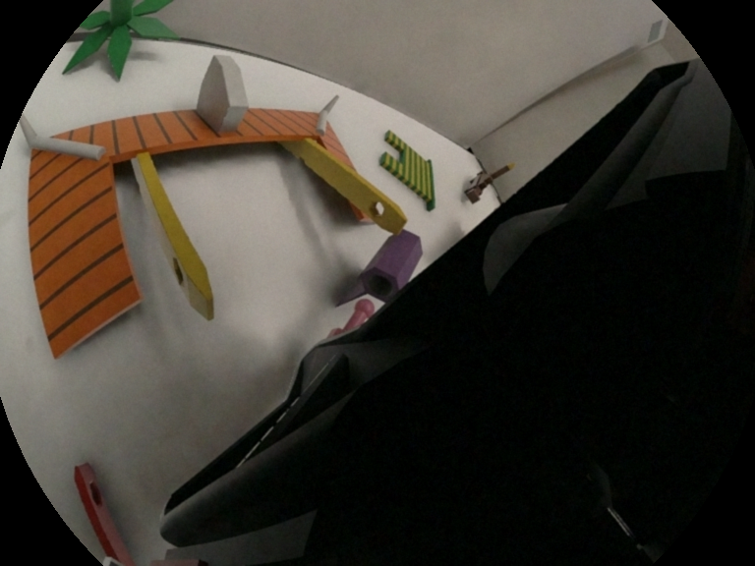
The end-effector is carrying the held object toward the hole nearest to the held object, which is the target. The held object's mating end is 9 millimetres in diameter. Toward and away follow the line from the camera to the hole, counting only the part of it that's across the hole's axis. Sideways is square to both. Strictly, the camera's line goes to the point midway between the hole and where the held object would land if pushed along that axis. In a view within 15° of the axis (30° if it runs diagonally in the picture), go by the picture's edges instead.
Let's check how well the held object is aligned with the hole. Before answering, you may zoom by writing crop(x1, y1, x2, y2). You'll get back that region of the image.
crop(340, 250, 440, 350)
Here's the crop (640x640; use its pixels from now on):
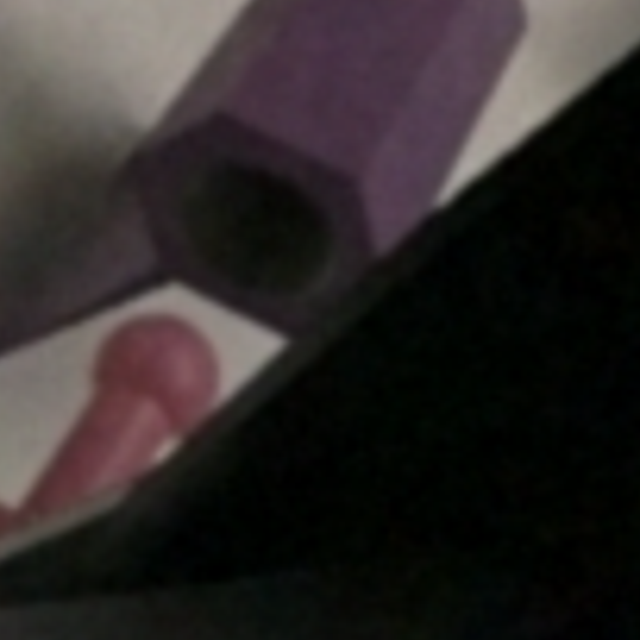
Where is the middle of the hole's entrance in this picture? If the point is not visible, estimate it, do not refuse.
x=255, y=231
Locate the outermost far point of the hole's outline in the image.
x=225, y=277
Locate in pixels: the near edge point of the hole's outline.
x=286, y=181
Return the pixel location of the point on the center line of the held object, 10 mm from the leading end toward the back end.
x=116, y=438
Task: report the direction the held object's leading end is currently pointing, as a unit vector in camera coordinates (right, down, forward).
[0.44, -0.68, 0.59]
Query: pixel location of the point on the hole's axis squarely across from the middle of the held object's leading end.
x=225, y=278
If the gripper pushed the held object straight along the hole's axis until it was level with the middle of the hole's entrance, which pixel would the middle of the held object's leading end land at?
x=214, y=283
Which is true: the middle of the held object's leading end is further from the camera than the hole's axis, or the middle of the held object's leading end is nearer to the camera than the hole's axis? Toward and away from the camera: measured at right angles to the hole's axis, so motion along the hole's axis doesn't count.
further
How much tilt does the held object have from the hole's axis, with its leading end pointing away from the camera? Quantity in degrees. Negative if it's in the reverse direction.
-8
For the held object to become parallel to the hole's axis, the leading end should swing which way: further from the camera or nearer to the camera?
further
